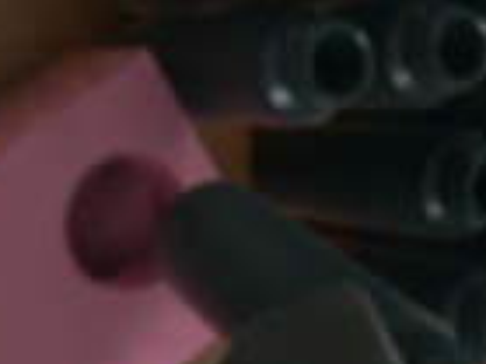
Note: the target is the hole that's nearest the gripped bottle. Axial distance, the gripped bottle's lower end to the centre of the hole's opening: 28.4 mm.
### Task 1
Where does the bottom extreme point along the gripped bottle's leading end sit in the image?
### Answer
(191, 299)

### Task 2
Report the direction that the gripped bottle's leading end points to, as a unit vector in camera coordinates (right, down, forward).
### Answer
[-0.40, -0.38, 0.83]

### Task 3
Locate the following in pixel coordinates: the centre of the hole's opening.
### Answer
(129, 222)

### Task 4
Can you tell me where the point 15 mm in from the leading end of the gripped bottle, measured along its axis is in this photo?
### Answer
(254, 276)

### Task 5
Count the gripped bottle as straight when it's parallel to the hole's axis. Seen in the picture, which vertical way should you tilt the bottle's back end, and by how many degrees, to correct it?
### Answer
Up, 13.7°

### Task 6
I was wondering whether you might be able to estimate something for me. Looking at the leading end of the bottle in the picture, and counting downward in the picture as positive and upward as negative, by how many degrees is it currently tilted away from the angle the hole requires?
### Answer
-13.7°

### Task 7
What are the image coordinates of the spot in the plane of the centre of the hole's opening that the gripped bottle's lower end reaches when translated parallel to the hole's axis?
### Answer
(129, 223)

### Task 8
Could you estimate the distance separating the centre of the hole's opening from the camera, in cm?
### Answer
21.5 cm

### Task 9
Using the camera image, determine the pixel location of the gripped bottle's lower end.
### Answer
(211, 240)

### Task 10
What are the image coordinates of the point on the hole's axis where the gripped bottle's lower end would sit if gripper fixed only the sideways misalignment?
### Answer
(211, 240)

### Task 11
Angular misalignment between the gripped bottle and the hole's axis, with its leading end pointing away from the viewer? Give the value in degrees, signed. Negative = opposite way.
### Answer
1.4

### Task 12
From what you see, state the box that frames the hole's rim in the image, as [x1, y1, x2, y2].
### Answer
[64, 152, 191, 292]
